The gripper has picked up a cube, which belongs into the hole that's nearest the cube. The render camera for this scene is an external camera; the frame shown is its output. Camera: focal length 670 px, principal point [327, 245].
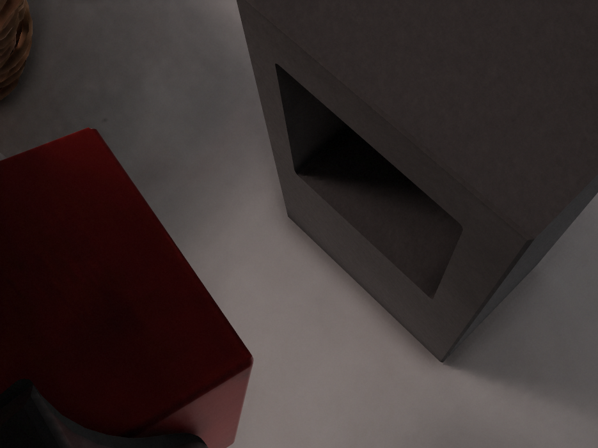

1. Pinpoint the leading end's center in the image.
[173, 299]
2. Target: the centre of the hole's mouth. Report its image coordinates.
[362, 194]
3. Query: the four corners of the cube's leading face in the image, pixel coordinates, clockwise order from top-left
[93, 121], [257, 359], [236, 441], [120, 261]
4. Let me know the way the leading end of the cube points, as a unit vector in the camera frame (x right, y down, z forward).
[0.79, -0.45, 0.42]
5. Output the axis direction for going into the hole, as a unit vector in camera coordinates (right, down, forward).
[0.71, -0.67, 0.21]
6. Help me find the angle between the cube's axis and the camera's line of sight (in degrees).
79
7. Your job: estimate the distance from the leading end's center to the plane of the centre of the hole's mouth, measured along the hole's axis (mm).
47.1
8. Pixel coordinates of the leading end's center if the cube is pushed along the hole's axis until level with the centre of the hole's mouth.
[350, 140]
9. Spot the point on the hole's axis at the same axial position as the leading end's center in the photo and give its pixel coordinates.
[208, 336]
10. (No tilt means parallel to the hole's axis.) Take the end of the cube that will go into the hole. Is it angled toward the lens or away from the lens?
Away from the lens
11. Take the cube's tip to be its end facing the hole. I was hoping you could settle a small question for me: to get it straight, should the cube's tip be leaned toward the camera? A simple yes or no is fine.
Yes
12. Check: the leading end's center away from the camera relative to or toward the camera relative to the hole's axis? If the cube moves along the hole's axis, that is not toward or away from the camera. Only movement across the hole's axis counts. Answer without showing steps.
toward
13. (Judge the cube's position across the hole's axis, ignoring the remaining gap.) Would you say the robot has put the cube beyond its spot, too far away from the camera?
No
